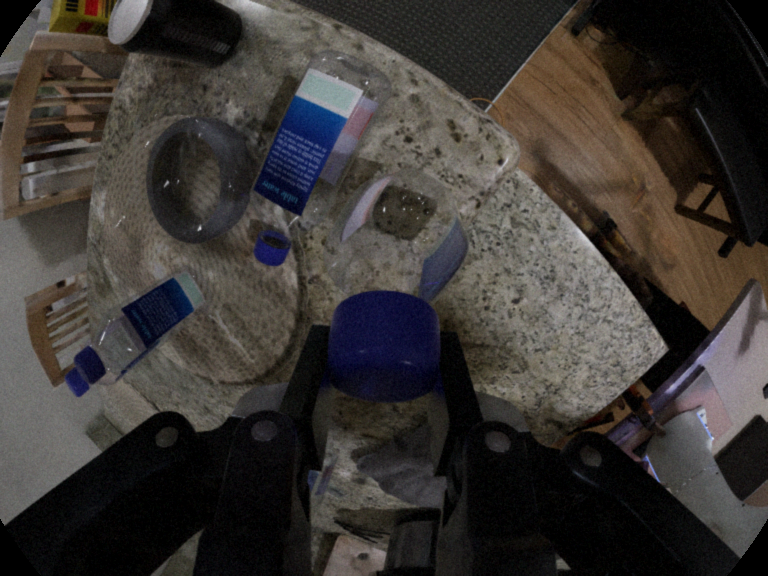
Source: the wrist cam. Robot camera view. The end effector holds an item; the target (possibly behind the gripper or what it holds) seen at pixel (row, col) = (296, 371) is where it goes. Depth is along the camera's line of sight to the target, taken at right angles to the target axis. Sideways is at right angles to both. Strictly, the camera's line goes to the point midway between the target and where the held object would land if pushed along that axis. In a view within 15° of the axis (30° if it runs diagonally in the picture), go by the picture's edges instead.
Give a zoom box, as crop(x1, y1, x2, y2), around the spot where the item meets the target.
crop(300, 210, 500, 410)
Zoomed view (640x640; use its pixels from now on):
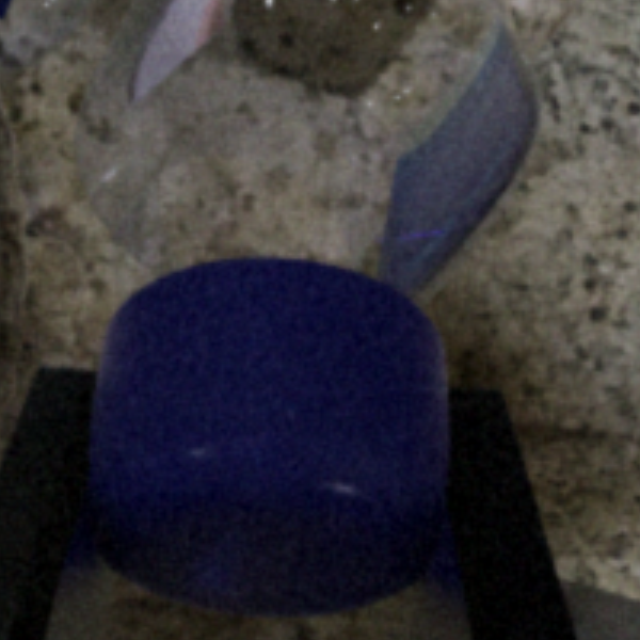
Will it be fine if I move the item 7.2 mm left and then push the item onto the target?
No. Tilt the item's tail end 14 degrees left and 21 degrees closer to the camera, pivoting on its leading end. Then make that move, and guide it straight on.
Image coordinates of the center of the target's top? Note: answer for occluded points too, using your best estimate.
(229, 276)
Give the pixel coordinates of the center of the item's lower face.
(273, 365)
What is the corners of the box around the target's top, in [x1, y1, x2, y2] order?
[110, 157, 354, 383]
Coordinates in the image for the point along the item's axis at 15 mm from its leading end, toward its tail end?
(265, 513)
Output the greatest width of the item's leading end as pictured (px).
341
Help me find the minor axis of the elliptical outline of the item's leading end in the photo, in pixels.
196
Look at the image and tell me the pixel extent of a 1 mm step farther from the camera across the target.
8.7
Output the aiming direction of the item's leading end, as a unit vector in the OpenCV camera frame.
[0.05, -0.75, 0.66]
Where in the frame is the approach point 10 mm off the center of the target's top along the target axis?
(206, 323)
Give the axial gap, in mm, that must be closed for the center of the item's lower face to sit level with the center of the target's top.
11.5 mm
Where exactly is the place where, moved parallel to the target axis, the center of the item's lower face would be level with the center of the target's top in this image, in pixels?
(293, 308)
